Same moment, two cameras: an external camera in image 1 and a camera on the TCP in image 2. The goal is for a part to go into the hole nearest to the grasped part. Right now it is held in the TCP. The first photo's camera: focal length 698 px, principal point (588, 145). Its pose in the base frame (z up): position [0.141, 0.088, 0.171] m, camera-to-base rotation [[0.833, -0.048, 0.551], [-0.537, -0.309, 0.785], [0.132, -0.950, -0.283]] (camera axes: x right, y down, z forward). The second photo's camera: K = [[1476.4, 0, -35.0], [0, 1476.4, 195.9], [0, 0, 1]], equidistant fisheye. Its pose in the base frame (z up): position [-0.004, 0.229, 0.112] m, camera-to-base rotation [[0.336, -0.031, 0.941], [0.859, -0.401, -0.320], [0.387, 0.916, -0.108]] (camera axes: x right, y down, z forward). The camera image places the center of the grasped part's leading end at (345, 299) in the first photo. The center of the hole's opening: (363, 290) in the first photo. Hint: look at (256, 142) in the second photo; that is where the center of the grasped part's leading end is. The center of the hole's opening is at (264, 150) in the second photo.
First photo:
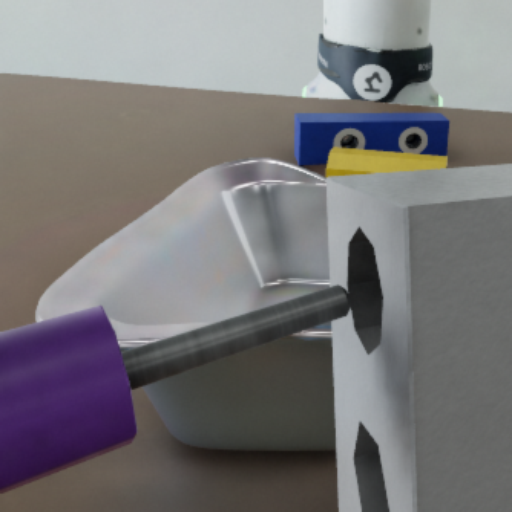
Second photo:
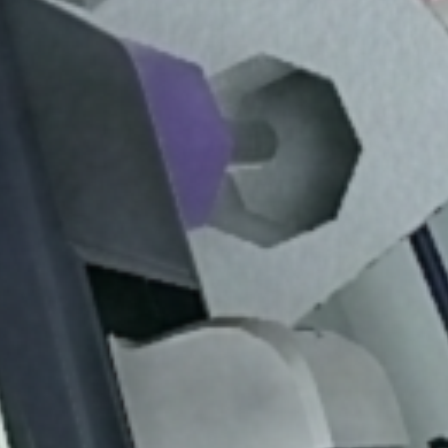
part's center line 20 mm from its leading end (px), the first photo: (230, 336)
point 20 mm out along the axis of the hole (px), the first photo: (246, 309)
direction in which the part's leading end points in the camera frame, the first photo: [0.72, -0.17, 0.67]
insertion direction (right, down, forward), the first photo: [0.83, -0.05, 0.55]
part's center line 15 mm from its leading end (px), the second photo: (211, 144)
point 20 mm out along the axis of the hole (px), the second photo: (239, 151)
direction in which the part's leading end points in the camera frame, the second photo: [0.52, -0.05, 0.85]
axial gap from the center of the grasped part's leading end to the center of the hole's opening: 3.4 mm
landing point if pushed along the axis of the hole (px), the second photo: (260, 142)
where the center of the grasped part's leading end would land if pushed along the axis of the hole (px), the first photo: (363, 296)

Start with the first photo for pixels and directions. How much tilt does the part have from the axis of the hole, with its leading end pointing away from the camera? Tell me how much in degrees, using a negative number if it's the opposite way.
+7

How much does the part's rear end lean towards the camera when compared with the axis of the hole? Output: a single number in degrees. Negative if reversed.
+7

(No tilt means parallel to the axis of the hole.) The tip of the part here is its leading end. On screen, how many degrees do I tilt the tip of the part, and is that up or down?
9°, down

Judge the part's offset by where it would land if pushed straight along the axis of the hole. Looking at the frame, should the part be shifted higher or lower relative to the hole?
Higher
